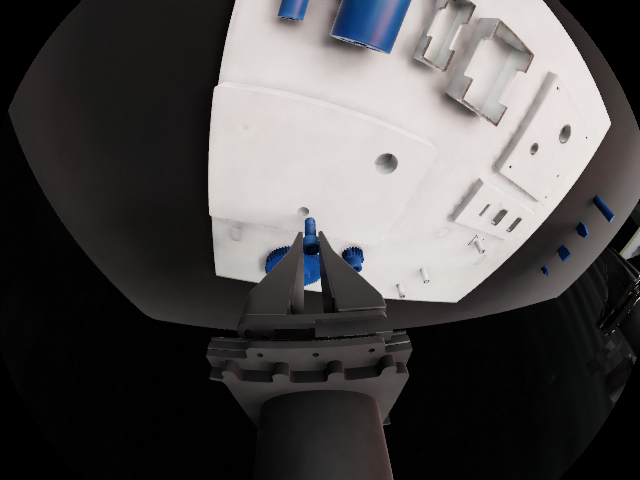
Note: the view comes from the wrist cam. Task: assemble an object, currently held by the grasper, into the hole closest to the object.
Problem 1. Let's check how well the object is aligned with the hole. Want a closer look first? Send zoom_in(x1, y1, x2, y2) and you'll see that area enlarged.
zoom_in(250, 170, 350, 270)
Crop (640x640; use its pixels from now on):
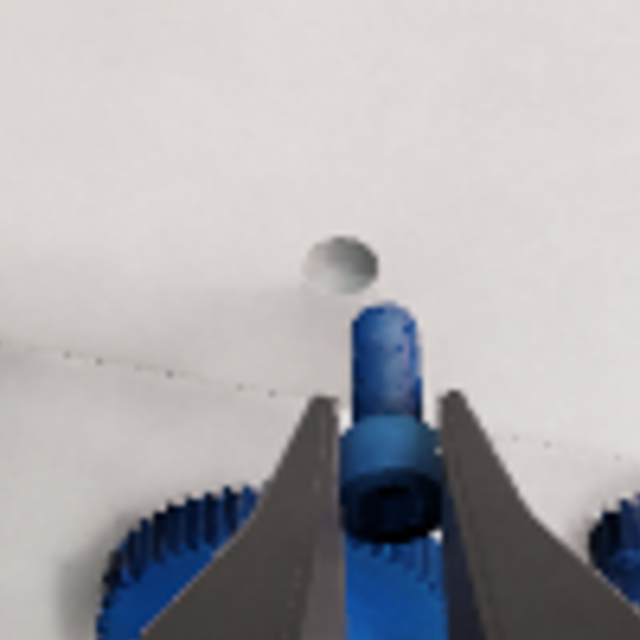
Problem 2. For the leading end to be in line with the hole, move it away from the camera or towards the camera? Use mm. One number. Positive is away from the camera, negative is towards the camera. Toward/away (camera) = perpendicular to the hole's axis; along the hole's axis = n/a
-1
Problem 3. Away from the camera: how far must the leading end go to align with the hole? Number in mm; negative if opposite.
-1
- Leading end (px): (384, 328)
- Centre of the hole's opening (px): (340, 267)
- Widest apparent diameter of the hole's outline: 74 px
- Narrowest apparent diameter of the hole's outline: 57 px
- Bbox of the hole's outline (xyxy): [304, 238, 377, 295]
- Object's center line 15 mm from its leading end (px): (387, 419)
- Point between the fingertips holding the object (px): (394, 442)
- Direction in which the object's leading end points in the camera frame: [-0.05, -0.72, 0.69]
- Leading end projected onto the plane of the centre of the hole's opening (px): (385, 277)
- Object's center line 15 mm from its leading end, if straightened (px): (383, 421)
